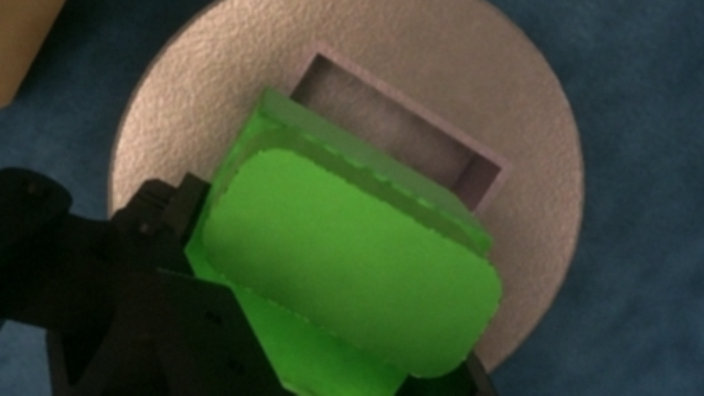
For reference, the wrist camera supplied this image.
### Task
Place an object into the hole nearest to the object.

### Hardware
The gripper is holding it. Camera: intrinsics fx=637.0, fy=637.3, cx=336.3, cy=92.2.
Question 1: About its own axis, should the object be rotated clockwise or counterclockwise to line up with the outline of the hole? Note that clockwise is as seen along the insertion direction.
clockwise
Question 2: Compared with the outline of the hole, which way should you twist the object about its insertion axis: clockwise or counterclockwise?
Twist it clockwise.
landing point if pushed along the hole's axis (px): (305, 229)
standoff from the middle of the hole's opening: 3 mm
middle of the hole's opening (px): (352, 203)
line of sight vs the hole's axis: 19°
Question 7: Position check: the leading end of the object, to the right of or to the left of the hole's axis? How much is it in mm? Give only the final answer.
left, 14 mm
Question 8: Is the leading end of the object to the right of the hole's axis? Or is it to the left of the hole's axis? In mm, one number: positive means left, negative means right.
14
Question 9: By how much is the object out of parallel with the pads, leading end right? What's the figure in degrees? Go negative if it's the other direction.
0
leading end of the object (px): (306, 233)
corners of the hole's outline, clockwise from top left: (317, 51), (502, 168), (384, 344), (199, 239)
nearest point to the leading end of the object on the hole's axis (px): (353, 207)
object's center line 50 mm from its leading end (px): (314, 321)
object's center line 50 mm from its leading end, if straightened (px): (311, 321)
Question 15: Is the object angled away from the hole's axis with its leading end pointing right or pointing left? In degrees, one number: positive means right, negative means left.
-1
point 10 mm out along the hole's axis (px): (355, 215)
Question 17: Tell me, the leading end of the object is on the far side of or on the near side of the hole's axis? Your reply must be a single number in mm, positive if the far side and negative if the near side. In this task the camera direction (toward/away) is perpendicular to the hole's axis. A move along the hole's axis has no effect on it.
5
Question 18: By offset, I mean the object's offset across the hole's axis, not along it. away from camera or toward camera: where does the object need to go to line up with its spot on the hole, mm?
toward camera, 5 mm
